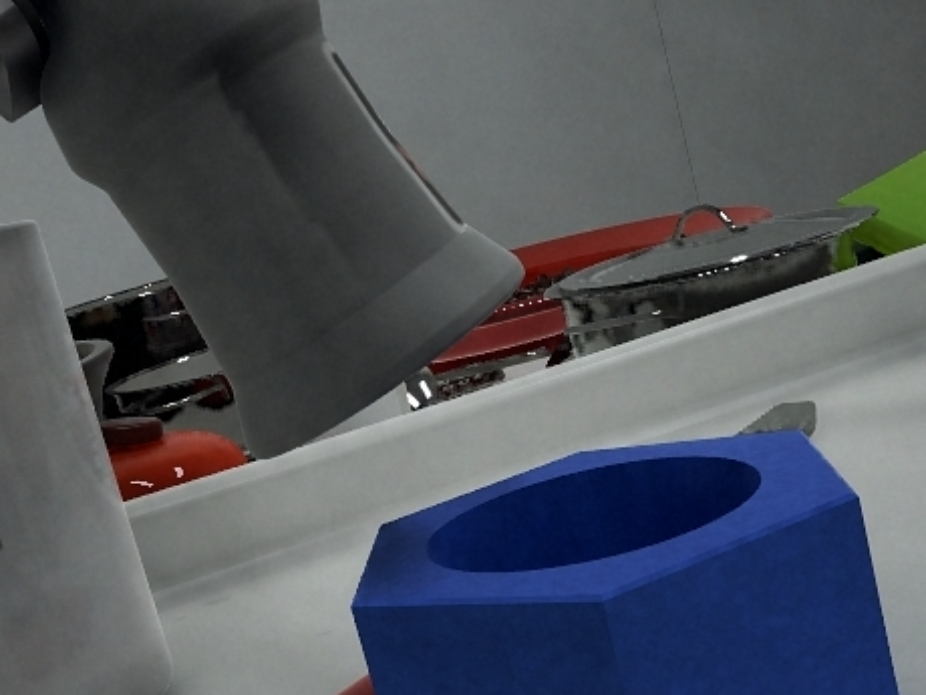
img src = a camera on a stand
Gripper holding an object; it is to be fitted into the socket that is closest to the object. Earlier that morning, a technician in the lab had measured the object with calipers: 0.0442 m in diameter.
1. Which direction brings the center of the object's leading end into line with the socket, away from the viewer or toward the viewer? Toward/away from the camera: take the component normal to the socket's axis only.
toward
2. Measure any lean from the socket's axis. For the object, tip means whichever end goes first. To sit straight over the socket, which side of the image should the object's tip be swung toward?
Left
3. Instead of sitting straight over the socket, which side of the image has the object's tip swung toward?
Right
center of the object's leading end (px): (389, 367)
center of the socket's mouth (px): (588, 510)
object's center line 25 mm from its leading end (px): (282, 213)
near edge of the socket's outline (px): (610, 556)
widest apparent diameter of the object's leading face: 330 px
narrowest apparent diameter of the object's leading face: 39 px
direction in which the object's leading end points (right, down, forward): [0.58, 0.80, 0.15]
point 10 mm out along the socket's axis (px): (571, 439)
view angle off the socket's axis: 75°
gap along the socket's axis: 24.9 mm
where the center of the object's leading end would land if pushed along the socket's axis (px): (435, 539)
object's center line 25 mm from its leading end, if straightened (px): (341, 185)
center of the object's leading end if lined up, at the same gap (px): (545, 331)
